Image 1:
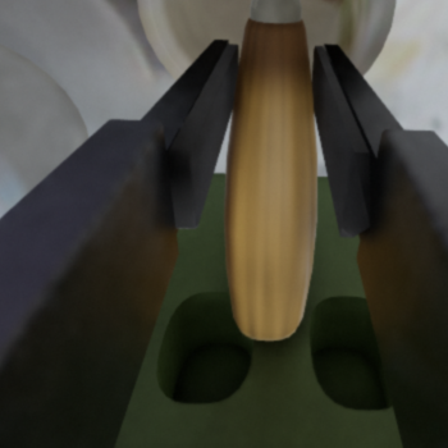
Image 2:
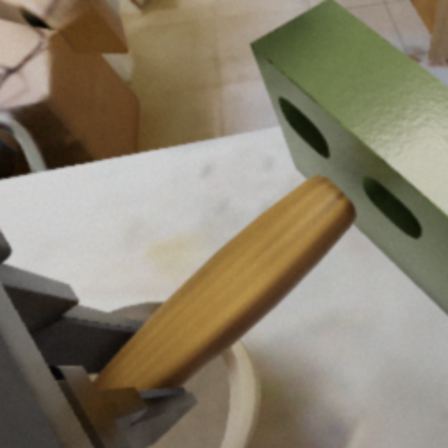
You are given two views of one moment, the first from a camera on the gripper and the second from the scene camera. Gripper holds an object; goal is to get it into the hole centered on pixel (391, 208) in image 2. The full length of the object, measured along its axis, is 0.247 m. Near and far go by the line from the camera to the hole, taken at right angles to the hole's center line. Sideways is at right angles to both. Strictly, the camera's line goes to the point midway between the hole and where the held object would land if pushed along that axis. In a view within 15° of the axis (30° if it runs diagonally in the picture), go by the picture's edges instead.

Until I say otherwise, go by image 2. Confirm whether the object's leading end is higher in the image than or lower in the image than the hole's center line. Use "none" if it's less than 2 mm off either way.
higher
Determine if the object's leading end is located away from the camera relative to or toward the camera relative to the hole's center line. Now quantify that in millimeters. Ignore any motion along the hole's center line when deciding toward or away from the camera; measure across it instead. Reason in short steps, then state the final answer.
Image 2: leading end at (339, 193), hole at (391, 208)
Image 1: leading end at (268, 306), hole at (208, 339)
Let g be the gap along the axis, d the offset away from image 2's camera, and s the offset downward in image 2
s ≈ -18.1 mm
In image 2 it looks 10.8 mm out along the axis: 0.96 g + 0.29 d + 0.02 s = 10.8
In image 1 it looks 20.9 mm across the axis (right is positive): 0.64 d - 0.77 s = 20.9
Solving: g = 8.3 mm, d = 10.9 mm
=> away, 10.9 mm
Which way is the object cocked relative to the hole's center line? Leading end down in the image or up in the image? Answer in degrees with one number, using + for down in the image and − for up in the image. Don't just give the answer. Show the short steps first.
Leading end at (339, 193)
50 mm back along its center line: (236, 288)
If it were straight, that would be at (233, 287)
The difference has a component of 2.9 px down in the image
At about 2.82 px/mm, that's 2.9 / 2.82 = 1.0 mm
Its rear end leans asin(1.0 / 50) = 1° that way, so its leading end points up in the image
=> -1
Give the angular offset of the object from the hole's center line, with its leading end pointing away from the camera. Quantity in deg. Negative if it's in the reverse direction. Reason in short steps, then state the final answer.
If it were straight, the object would be seen about 77° from end-on
It's seen about 81° from end-on
Its rear end leans 81 - 77 = 4° away from the camera, so its leading end points toward the camera
=> -4
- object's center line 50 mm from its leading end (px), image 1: (271, 191)
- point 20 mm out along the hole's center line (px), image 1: (204, 304)
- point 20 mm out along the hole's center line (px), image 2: (353, 244)
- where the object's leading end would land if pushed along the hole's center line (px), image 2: (354, 180)
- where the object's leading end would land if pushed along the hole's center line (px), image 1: (268, 320)
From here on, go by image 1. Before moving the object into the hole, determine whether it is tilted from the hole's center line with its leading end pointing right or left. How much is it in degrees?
left, 1°
